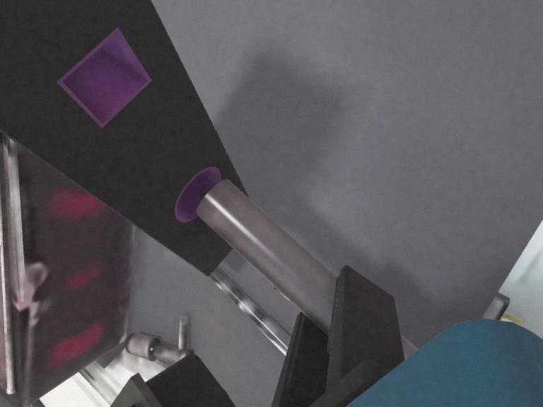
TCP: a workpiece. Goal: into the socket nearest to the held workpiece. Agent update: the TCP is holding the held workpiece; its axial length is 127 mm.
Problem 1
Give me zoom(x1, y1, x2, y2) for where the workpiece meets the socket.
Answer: zoom(170, 130, 370, 330)
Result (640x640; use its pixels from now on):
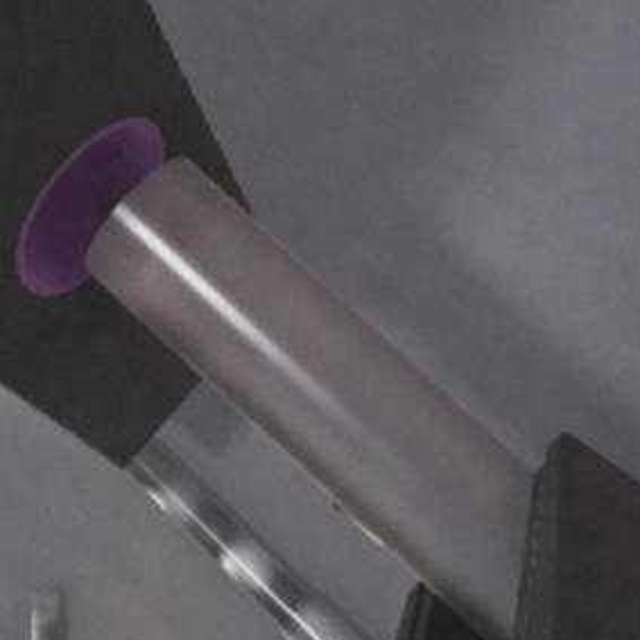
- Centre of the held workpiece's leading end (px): (130, 208)
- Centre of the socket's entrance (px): (94, 208)
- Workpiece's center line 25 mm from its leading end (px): (265, 332)
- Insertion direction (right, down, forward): [-0.75, -0.56, 0.34]
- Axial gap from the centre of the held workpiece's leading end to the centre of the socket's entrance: 2.7 mm
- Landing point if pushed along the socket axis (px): (116, 197)
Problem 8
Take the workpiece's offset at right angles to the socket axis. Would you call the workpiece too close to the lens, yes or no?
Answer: No
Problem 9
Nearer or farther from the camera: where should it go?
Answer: nearer
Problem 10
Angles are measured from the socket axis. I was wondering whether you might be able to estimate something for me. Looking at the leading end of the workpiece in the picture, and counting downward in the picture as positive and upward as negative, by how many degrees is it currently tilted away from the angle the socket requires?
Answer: -4°
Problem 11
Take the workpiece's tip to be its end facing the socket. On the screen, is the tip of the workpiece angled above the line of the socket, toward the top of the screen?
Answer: Yes
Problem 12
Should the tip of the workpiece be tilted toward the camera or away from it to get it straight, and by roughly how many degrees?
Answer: Away from the camera, 11°
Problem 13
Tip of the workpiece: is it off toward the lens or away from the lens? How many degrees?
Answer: Toward the lens, 11°
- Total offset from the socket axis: 4.1 mm
